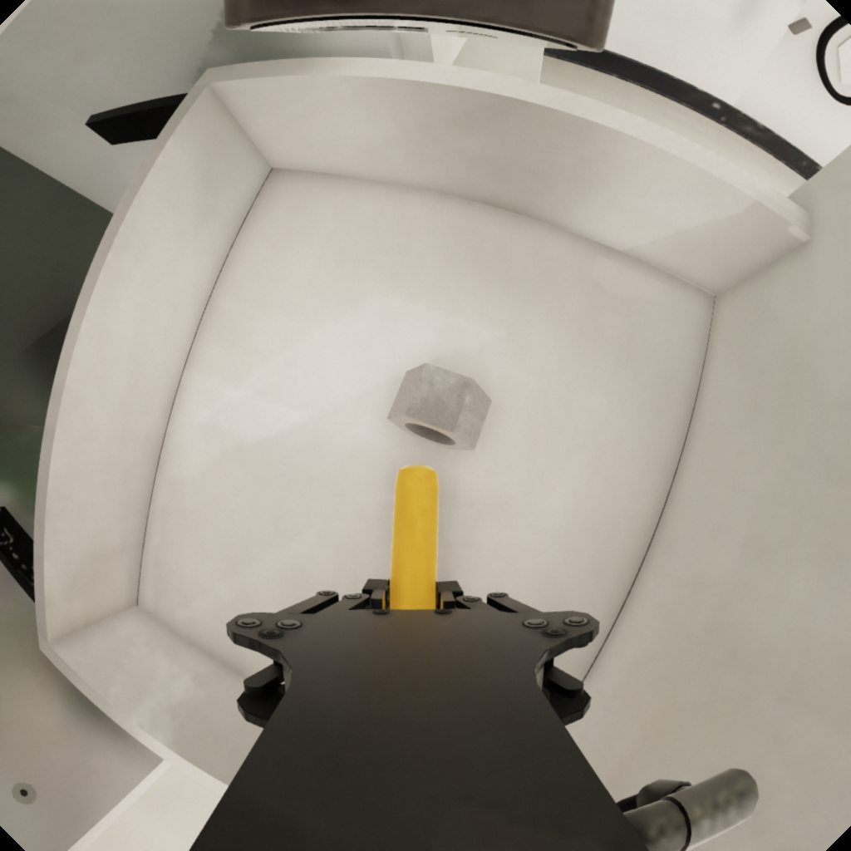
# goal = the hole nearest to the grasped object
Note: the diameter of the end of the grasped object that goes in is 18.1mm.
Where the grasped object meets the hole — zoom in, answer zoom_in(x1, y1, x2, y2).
zoom_in(280, 390, 500, 610)
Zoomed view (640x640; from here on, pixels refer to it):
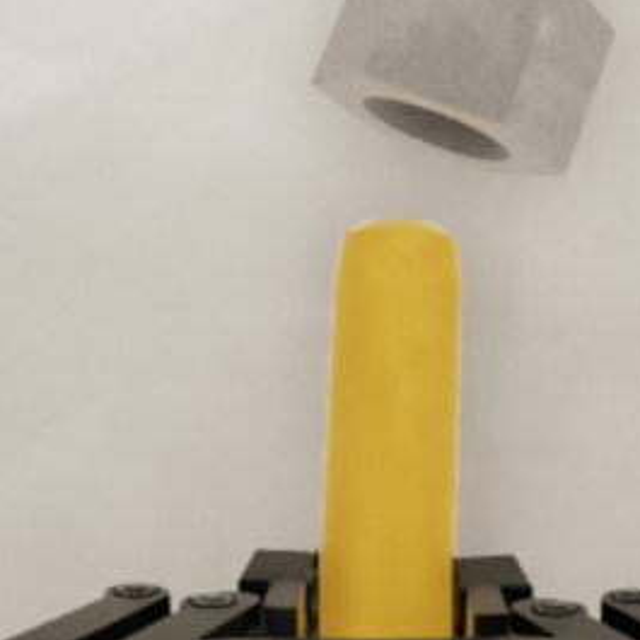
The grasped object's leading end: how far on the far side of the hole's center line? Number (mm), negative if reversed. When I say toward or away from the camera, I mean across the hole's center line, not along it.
0.6
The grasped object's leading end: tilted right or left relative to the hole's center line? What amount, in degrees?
18.6° left
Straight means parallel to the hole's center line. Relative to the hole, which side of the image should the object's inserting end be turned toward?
Right
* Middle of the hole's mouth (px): (435, 130)
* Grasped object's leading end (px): (399, 223)
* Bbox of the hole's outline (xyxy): [362, 97, 510, 160]
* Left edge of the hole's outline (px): (362, 102)
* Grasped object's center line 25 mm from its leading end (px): (393, 400)
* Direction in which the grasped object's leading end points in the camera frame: [0.03, -0.97, 0.24]
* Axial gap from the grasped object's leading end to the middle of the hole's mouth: 14.2 mm
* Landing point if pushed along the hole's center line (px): (435, 130)
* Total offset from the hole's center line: 0.6 mm
